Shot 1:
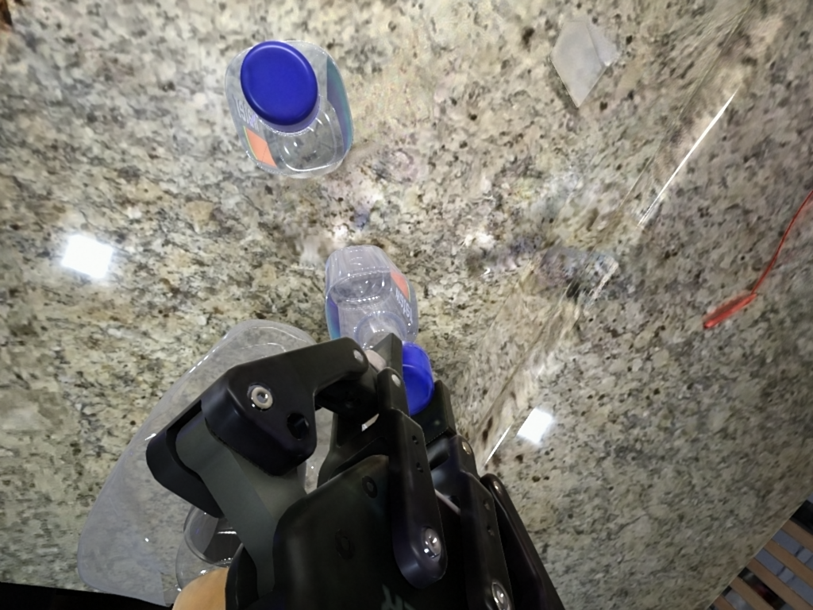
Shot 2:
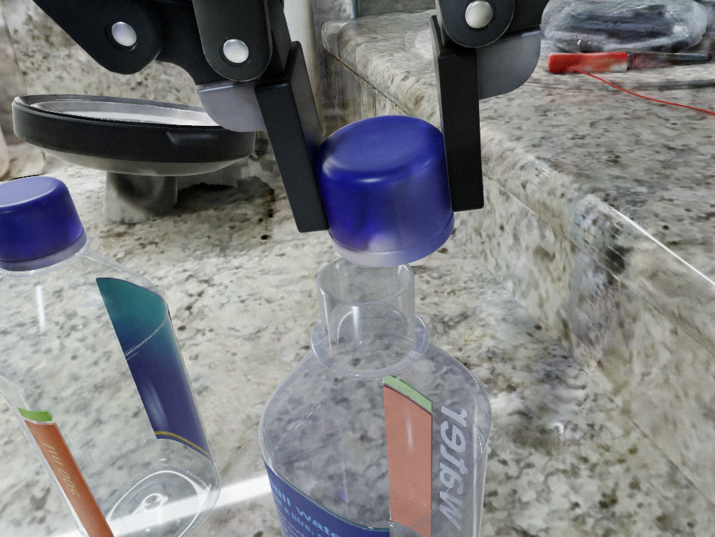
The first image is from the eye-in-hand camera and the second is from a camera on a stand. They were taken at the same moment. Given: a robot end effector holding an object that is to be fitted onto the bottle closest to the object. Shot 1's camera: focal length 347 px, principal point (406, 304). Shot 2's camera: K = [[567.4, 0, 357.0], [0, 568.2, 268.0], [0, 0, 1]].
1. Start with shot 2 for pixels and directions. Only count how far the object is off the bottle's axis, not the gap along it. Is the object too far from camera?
Yes
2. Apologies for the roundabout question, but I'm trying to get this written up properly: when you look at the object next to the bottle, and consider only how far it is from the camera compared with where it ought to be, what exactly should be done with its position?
Move it closer to the camera
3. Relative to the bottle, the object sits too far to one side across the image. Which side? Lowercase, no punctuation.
right
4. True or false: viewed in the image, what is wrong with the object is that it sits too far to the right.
True
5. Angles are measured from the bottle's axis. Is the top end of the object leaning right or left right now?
Left
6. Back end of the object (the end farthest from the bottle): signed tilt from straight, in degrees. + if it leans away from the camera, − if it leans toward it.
-8°
